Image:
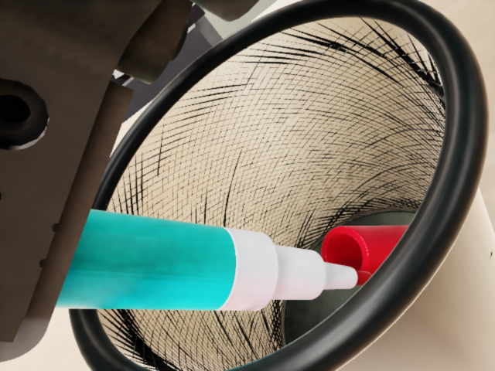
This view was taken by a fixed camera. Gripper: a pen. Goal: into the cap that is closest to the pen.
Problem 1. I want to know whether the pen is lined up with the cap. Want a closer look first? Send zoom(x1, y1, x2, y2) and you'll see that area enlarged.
zoom(225, 101, 495, 371)
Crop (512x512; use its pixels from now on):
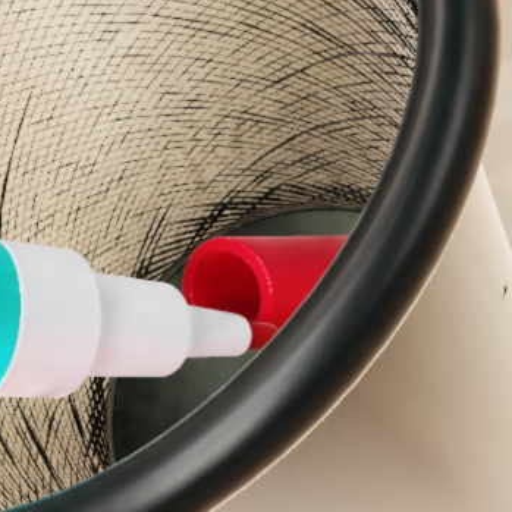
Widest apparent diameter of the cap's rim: 85 px
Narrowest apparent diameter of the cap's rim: 66 px
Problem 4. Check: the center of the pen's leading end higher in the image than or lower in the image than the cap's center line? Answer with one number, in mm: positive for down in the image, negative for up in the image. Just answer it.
+7.1
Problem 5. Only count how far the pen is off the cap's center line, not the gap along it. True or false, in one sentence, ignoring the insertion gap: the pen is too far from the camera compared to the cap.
False, it is not too far from the camera.
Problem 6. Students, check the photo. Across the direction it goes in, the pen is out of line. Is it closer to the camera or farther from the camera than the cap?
Closer
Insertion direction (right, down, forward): [0.79, 0.03, 0.62]
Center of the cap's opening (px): (224, 293)
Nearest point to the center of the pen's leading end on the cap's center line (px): (204, 295)
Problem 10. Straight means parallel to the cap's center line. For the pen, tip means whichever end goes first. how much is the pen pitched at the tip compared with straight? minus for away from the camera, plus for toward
+4.4°
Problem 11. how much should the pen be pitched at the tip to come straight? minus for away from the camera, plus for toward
-4.4°
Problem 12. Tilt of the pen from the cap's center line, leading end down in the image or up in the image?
Down
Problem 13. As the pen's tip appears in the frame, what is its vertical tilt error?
Tip tilted down
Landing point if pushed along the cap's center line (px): (293, 333)
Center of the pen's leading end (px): (274, 337)
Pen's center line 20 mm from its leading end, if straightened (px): (172, 358)
